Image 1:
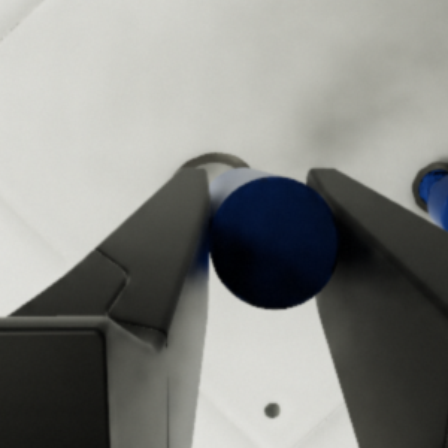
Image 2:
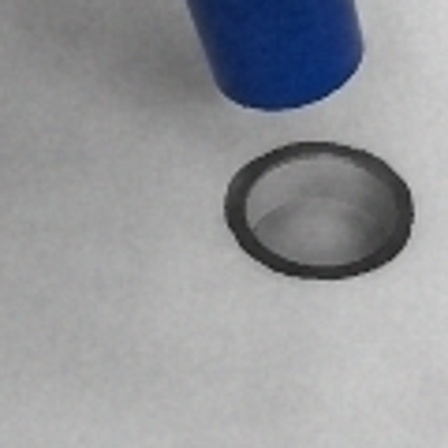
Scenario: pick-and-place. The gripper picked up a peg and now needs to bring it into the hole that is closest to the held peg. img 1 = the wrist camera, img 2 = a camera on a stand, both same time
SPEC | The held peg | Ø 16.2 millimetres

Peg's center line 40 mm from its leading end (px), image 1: [267, 234]
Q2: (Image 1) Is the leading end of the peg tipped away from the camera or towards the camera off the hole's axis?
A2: Away
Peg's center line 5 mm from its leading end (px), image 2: [278, 21]
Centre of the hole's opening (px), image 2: [322, 208]
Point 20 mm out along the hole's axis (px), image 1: [220, 232]
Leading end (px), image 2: [288, 57]
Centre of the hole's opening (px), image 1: [214, 201]
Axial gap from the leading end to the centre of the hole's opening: 18.5 mm
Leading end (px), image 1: [243, 210]
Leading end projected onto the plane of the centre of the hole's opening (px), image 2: [285, 180]
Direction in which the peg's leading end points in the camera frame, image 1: [-0.04, 0.08, 1.00]
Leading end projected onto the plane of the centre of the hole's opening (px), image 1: [235, 184]
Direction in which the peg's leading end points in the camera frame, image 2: [0.10, 0.61, 0.79]
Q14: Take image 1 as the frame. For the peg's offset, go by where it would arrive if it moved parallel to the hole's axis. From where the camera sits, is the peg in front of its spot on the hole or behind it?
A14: in front
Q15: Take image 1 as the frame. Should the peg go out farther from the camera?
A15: Yes
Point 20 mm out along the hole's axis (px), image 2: [328, 75]
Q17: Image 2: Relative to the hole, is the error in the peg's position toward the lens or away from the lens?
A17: Away from the lens
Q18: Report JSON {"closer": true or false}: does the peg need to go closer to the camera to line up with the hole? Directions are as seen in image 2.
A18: {"closer": true}
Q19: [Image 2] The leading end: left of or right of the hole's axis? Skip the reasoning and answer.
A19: Left
